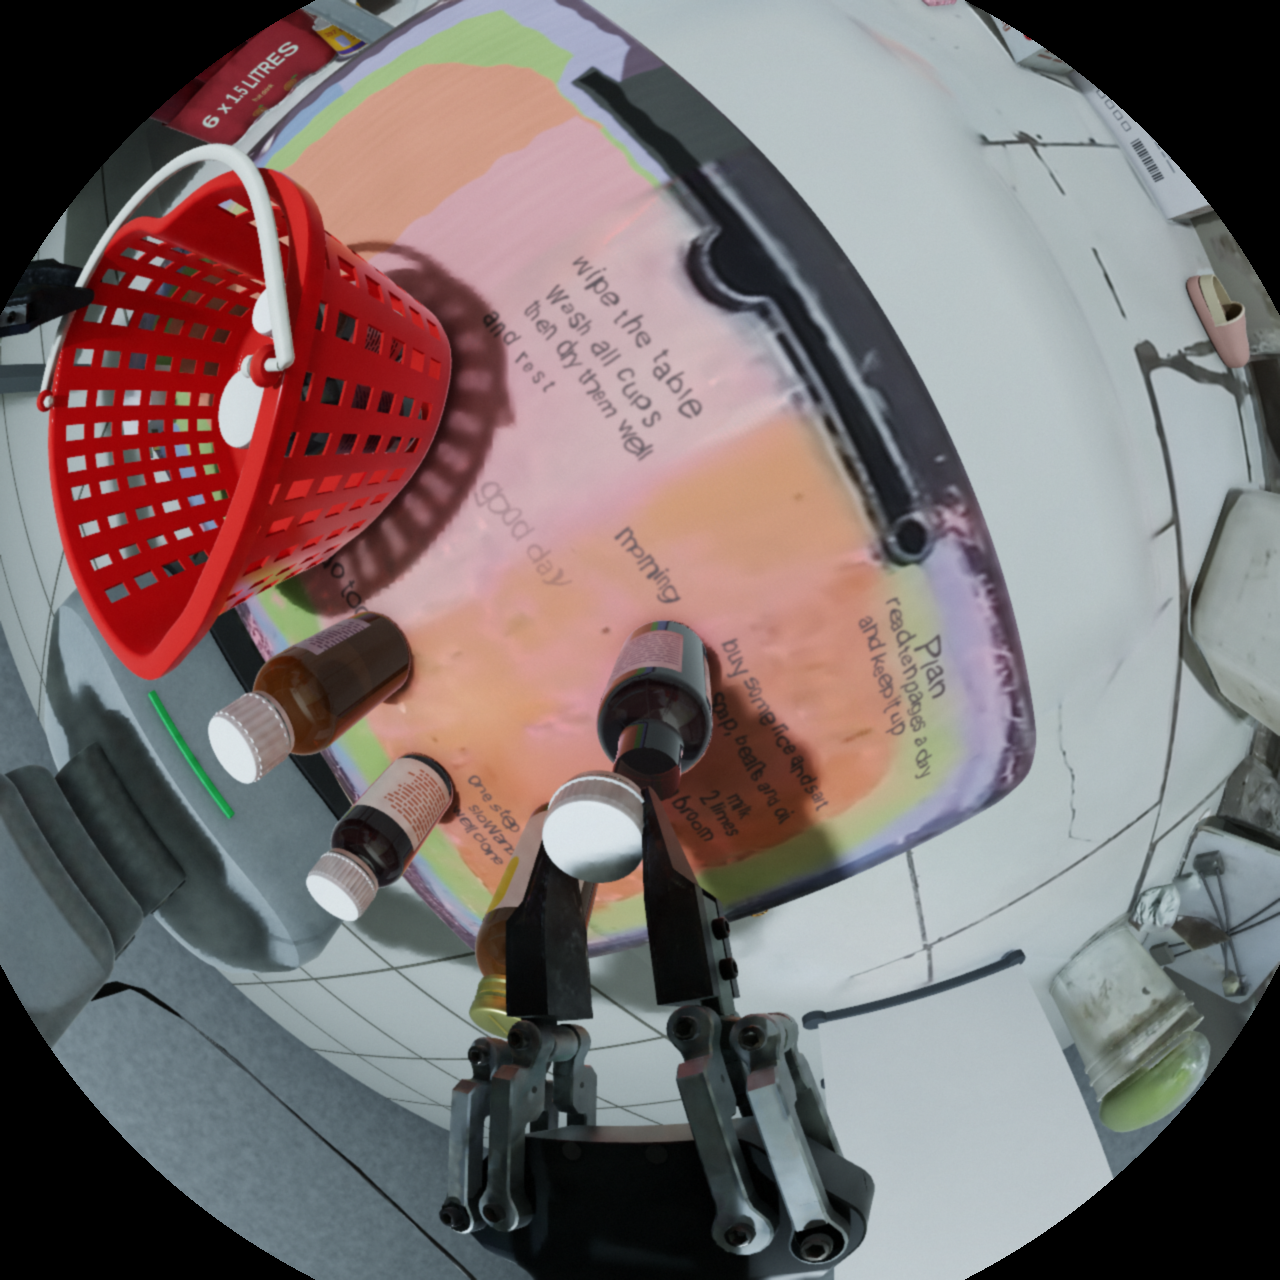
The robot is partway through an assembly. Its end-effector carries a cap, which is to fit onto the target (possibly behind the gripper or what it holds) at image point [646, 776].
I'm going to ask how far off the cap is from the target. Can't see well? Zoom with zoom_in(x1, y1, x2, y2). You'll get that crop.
zoom_in(480, 640, 730, 890)
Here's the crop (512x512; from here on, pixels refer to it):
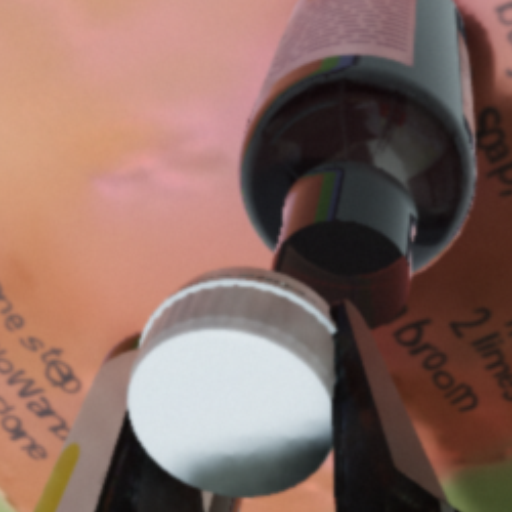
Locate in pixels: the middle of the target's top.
(340, 279)
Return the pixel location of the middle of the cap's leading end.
(251, 351)
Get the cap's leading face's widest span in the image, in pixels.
199
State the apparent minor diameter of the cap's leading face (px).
162
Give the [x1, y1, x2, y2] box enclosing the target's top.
[271, 220, 410, 334]
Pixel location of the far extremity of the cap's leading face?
(236, 427)
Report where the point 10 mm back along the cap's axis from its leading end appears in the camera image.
(238, 391)
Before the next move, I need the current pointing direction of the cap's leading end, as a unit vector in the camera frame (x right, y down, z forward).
[0.10, -0.21, 0.97]
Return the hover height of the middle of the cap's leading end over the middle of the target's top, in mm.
13.6
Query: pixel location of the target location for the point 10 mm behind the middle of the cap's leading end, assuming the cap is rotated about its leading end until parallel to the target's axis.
(239, 398)
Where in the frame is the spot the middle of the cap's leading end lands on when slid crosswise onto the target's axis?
(331, 335)
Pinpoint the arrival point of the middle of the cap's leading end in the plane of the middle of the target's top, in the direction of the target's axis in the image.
(266, 296)
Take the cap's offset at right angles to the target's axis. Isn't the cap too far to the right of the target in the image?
No
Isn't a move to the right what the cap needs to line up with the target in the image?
Yes
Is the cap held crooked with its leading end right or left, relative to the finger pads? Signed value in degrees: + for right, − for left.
-2
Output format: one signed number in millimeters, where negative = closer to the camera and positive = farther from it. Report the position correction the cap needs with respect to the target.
-5.8
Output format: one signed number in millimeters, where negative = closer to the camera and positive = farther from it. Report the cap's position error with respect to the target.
5.8
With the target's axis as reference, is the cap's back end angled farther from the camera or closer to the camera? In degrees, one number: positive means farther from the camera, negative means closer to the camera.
-6
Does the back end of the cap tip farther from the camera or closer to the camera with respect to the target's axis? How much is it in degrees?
6° closer
